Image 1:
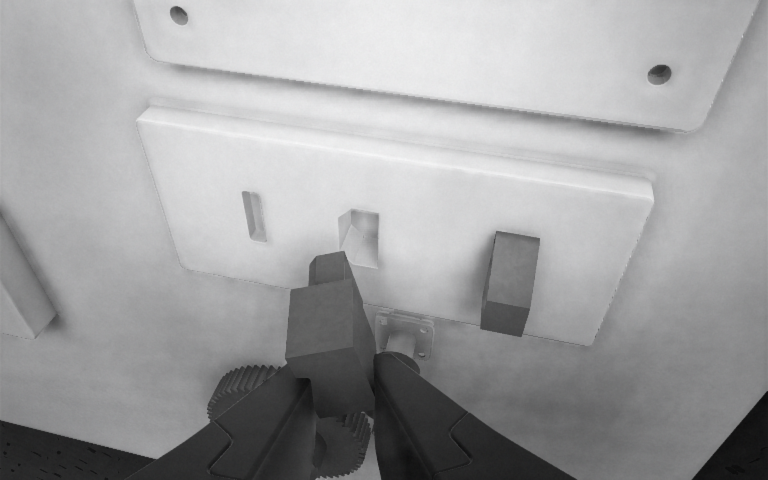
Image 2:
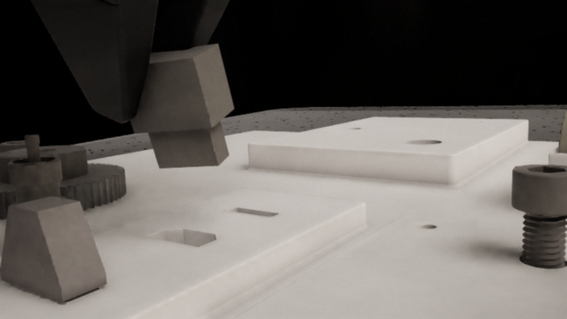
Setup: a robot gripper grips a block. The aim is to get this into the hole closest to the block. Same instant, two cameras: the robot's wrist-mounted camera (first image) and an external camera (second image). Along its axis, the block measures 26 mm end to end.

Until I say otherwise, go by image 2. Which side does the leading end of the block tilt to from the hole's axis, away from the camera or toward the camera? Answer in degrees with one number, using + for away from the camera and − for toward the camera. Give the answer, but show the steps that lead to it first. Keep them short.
If it were straight, the block would be seen about 81° from end-on
It's seen about 70° from end-on
Its tail end leans 81 - 70 = 11° toward the camera, so its leading end points away from the camera
=> +11
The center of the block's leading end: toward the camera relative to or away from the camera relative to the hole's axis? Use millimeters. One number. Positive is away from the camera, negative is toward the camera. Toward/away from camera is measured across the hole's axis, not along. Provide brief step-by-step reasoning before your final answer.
Image 2: leading end at (196, 160), hole at (183, 235)
Image 1: leading end at (335, 280), hole at (359, 239)
Let g be the gap along the axis, d the offset away from image 2's camera, and s the offset to the right in image 2
s ≈ 4.3 mm
In image 2 it looks 18.0 mm out along the axis: 0.96 g + 0.28 d = 18.0
In image 1 it looks -1.5 mm across the axis (right is positive): -0.49 d - 0.87 s = -1.5
Solving: g = 20.1 mm, d = -4.6 mm
=> -4.6
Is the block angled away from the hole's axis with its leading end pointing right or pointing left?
Right
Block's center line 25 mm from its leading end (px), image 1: (335, 380)
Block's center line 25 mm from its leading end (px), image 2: (167, 60)
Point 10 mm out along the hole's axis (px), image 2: (180, 197)
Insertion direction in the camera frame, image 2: [0.04, 0.99, 0.16]
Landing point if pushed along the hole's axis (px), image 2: (201, 239)
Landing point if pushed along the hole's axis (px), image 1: (360, 220)
